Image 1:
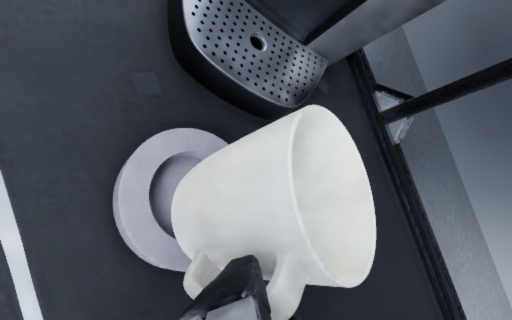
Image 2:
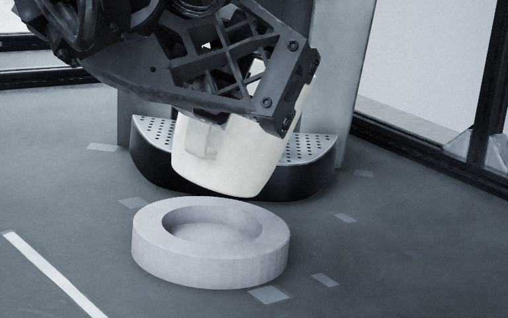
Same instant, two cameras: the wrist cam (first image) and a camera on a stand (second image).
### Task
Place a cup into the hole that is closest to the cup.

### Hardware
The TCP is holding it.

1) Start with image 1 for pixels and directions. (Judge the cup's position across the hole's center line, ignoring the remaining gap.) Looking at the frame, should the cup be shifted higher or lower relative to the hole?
Higher

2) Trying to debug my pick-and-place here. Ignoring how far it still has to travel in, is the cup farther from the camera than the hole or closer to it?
Closer

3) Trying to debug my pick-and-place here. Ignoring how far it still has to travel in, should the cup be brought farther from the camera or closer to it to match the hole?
Farther

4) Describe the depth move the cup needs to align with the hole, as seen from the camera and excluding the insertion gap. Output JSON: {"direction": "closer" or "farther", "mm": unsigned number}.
{"direction": "farther", "mm": 12}

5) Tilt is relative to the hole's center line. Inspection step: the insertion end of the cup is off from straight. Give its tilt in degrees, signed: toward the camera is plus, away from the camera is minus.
15°

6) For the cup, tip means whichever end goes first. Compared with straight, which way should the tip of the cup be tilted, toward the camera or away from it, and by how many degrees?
Away from the camera, 15°

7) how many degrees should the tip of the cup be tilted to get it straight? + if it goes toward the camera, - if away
-15°
